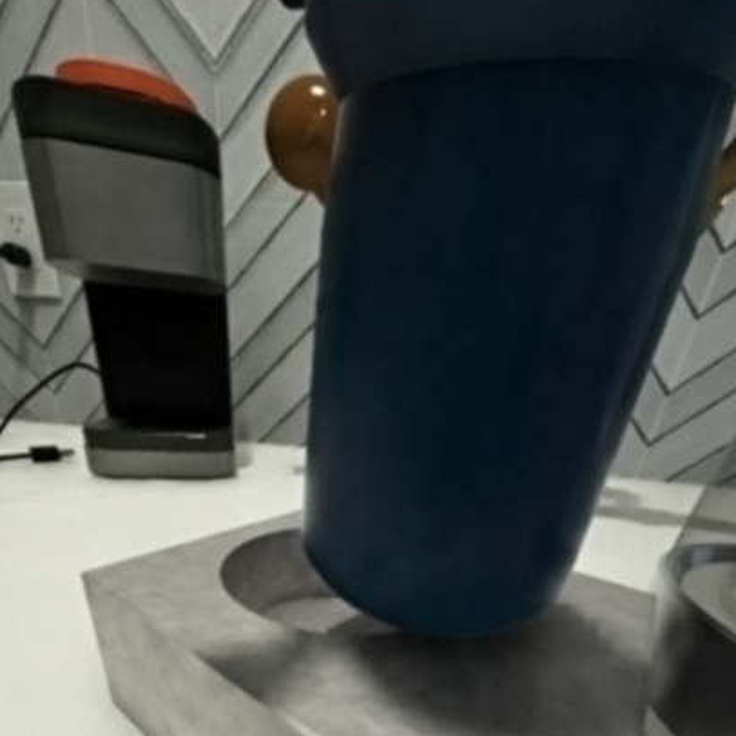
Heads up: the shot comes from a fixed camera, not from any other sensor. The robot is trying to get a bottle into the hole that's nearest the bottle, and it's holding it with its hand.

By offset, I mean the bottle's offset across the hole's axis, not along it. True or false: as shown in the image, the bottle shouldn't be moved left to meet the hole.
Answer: False
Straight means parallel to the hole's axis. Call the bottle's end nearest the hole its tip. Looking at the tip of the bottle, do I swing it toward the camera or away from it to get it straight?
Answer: Toward
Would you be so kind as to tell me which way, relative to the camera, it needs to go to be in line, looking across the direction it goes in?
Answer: Away from the camera
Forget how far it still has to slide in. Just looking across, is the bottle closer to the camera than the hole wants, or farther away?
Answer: closer
